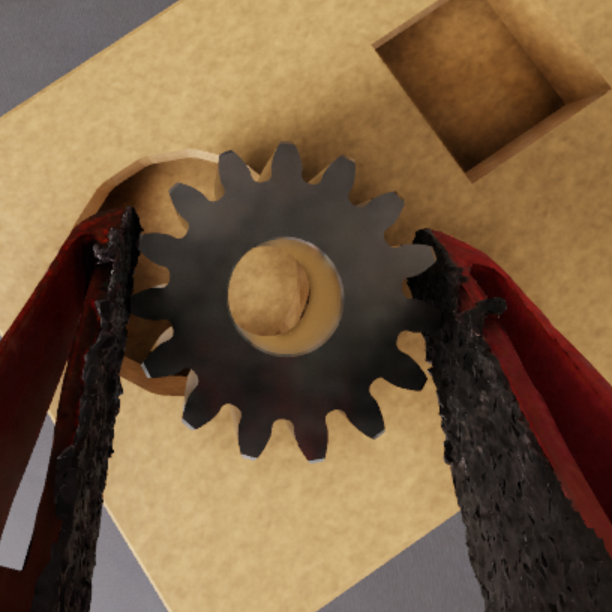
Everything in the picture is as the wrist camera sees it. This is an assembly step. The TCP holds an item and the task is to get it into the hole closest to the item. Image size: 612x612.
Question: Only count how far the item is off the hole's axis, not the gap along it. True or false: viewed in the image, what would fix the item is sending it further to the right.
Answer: False
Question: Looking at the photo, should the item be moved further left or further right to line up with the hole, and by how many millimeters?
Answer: Further left, 13.9 mm
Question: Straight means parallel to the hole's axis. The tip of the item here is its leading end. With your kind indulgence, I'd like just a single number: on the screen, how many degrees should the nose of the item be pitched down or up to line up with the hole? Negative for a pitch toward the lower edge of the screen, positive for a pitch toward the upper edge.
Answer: +4°
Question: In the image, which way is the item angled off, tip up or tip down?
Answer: Tip down
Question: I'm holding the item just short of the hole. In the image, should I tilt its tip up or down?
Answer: Up
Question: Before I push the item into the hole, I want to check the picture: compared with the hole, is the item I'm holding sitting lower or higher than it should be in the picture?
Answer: lower
